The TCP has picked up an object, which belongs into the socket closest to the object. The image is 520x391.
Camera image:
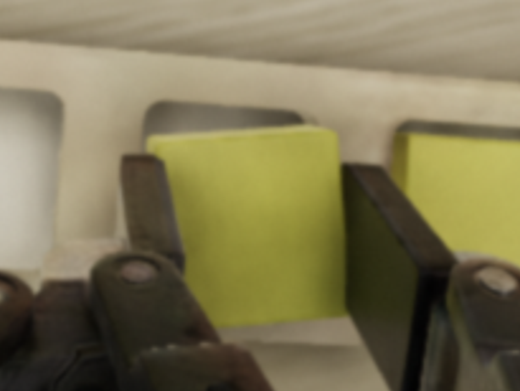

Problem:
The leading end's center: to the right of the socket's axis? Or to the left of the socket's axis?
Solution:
left
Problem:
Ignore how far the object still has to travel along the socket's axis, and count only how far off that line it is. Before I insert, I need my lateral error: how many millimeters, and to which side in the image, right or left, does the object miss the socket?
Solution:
1.7 mm, left
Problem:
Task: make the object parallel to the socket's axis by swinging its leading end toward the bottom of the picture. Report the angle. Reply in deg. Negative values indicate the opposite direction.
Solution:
0
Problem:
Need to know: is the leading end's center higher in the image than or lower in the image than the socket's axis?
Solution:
lower
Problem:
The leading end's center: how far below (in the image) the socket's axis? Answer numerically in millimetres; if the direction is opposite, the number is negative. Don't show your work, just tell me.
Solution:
1.1
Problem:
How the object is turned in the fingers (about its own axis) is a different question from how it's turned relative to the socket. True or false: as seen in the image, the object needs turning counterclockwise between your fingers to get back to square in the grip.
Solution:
False
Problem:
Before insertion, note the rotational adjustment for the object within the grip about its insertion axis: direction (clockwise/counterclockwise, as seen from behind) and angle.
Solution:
Clockwise, 6°
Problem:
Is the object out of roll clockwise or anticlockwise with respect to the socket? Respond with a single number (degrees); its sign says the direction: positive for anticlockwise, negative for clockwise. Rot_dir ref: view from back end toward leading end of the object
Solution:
8
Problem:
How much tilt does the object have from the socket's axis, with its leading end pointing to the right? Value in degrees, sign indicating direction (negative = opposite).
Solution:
1
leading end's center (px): [234, 215]
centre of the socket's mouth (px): [227, 197]
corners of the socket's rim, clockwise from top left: [144, 98], [320, 112], [309, 297], [129, 286]
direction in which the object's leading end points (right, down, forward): [-0.09, 0.09, 0.99]
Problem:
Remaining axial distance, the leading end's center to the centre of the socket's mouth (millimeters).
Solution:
Hard to tell when looking along the axis: probably 7 to 27 mm. A side view would help.
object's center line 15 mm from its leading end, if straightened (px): [254, 228]
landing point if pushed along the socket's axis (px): [218, 204]
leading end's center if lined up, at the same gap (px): [244, 208]
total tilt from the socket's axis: 1°
